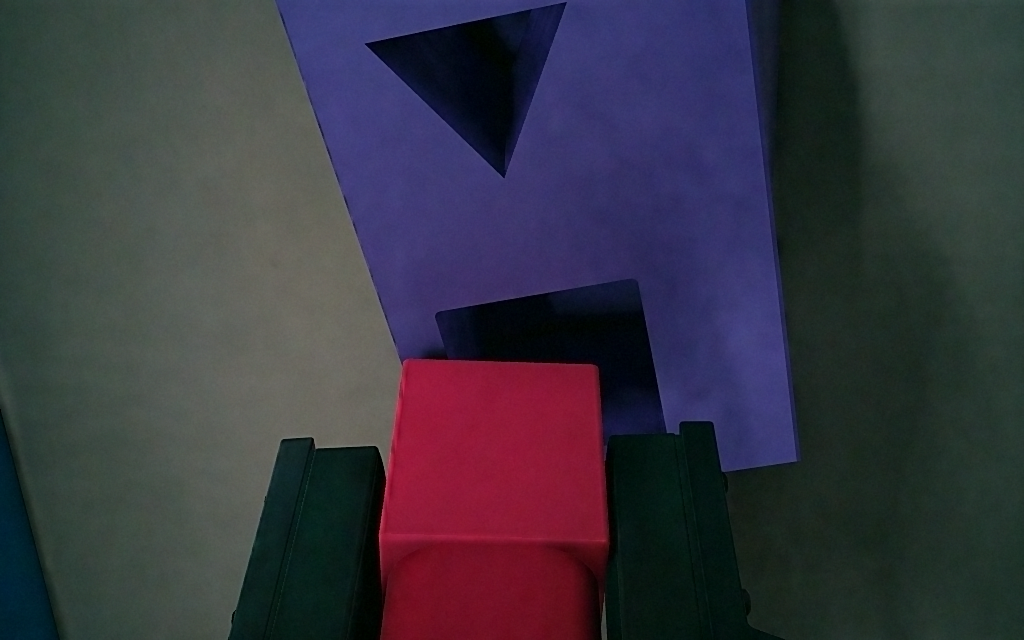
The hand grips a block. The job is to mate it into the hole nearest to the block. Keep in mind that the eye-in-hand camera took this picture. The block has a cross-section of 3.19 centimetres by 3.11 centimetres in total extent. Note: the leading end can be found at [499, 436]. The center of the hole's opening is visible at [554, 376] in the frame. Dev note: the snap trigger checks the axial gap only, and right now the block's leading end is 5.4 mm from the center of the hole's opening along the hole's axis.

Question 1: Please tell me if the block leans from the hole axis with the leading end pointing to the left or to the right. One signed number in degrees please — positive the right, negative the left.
0
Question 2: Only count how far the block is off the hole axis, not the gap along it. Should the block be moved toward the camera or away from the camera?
toward the camera
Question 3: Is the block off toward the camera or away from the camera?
away from the camera
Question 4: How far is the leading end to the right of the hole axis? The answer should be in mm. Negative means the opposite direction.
-9.2
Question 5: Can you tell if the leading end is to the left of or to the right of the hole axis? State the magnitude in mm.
Left, 9.2 mm
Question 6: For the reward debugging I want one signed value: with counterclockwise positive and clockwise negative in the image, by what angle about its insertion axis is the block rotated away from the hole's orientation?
-14°
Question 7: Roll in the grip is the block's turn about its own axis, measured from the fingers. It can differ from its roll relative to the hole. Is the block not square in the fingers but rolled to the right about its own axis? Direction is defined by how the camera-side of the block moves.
Yes
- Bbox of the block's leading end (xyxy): [403, 357, 599, 508]
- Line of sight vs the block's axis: 41°
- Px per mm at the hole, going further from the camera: 4.7
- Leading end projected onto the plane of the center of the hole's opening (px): [499, 415]
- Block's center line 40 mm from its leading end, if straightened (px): [492, 626]
